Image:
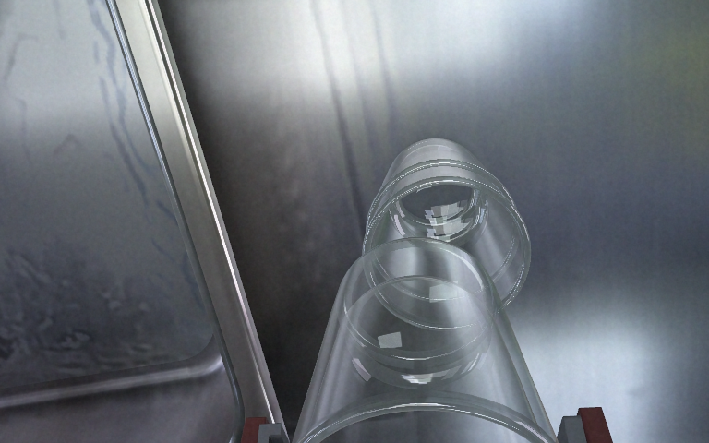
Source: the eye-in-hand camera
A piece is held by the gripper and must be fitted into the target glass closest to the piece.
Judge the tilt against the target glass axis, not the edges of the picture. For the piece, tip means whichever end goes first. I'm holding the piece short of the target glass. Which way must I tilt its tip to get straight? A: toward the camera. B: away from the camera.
B
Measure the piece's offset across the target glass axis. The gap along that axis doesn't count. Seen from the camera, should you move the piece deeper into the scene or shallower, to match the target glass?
Deeper
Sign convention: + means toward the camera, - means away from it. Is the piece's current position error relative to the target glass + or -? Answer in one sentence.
The error is +.
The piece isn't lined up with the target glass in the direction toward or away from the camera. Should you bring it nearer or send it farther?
Farther
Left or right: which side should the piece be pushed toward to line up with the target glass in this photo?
right
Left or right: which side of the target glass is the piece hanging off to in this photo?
left
